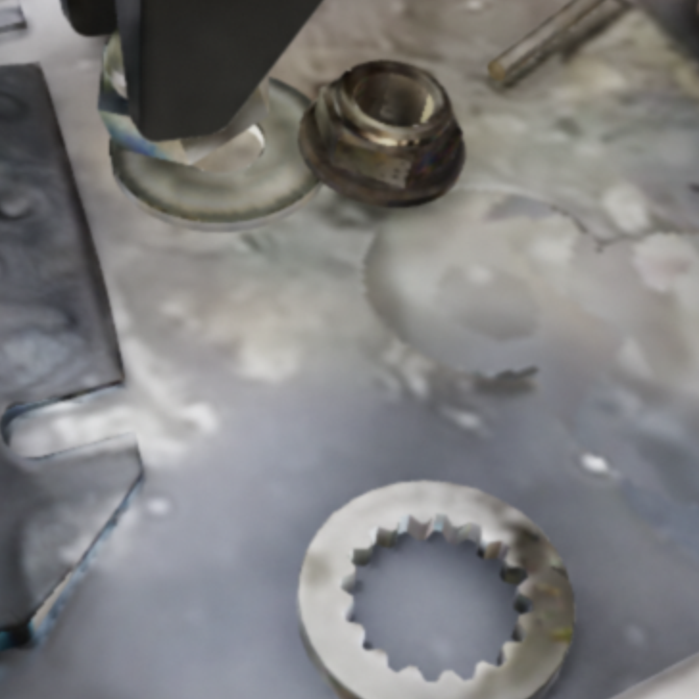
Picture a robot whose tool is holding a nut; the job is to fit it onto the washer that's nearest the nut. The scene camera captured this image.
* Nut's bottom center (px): (192, 100)
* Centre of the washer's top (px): (220, 140)
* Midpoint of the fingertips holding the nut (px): (154, 84)
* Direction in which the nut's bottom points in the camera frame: [0.28, 0.54, 0.80]
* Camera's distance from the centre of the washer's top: 18.1 cm
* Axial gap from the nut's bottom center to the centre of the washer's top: 6.3 mm
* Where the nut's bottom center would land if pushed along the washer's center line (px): (194, 138)

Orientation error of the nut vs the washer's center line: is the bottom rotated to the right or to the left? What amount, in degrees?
Right, 16 degrees

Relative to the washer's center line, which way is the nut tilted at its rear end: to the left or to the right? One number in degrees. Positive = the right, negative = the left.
-16

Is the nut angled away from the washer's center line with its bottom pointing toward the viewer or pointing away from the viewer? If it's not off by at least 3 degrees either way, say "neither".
neither

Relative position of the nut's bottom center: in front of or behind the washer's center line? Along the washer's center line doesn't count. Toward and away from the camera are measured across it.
Behind

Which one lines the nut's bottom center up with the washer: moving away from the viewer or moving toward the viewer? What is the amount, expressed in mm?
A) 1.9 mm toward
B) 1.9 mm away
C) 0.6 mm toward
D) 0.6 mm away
C
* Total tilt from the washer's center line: 16 degrees
